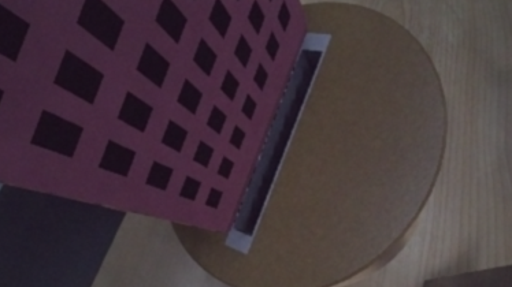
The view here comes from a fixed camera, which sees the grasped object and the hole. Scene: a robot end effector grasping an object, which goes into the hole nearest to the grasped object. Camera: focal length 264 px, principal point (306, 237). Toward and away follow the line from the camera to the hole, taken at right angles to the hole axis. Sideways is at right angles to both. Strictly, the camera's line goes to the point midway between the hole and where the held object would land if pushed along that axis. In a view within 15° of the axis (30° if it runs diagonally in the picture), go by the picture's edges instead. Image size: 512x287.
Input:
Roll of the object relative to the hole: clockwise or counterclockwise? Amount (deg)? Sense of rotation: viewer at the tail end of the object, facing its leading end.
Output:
0°
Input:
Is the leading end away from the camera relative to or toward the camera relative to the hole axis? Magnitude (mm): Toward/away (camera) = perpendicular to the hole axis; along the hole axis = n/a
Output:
Toward, 2.5 mm
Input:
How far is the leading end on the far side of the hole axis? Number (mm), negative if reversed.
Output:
-2.5
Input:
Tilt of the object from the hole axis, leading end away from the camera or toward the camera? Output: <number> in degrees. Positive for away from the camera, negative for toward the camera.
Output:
+1
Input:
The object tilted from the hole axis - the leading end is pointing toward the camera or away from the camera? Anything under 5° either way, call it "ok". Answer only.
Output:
ok
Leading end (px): (263, 130)
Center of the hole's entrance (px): (277, 141)
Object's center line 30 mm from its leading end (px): (170, 30)
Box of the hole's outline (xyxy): [232, 49, 323, 236]
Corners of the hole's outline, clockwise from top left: (302, 49), (323, 51), (251, 236), (232, 228)
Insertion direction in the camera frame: [0.33, 0.13, 0.93]
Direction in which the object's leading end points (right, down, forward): [0.31, 0.12, 0.94]
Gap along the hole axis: 10.3 mm
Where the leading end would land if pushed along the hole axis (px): (280, 148)
